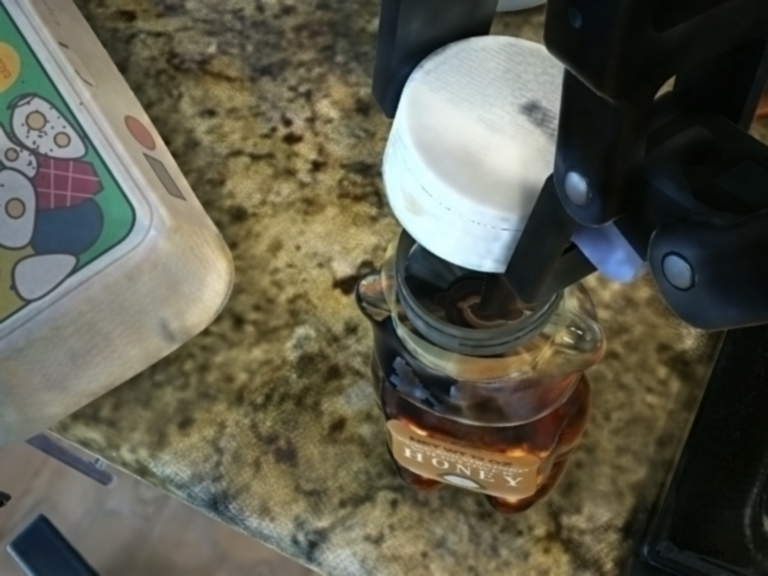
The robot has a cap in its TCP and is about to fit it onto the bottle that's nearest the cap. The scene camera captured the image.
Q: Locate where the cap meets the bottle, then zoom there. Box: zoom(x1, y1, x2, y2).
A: zoom(250, 40, 690, 480)
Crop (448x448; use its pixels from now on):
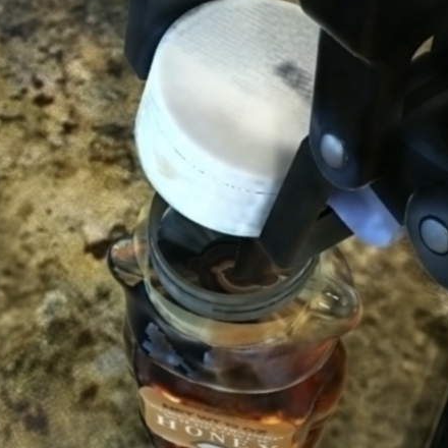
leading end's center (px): (240, 142)
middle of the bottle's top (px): (234, 218)
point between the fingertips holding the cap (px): (235, 143)
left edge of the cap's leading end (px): (134, 128)
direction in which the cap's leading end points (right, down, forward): [-0.13, 0.44, 0.89]
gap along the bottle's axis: 7.6 mm
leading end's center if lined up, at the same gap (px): (234, 200)
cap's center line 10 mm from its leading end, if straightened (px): (241, 113)
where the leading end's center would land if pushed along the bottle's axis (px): (240, 161)
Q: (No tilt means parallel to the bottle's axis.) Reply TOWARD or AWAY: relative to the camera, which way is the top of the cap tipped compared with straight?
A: AWAY
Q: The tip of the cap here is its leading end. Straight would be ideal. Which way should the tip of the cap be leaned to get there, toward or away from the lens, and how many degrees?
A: Away from the lens, 4°
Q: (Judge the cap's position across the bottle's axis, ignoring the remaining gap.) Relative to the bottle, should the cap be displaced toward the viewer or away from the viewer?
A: Toward the viewer
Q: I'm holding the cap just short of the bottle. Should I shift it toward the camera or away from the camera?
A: I should shift it toward the camera.
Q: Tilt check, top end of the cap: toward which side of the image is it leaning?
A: Right
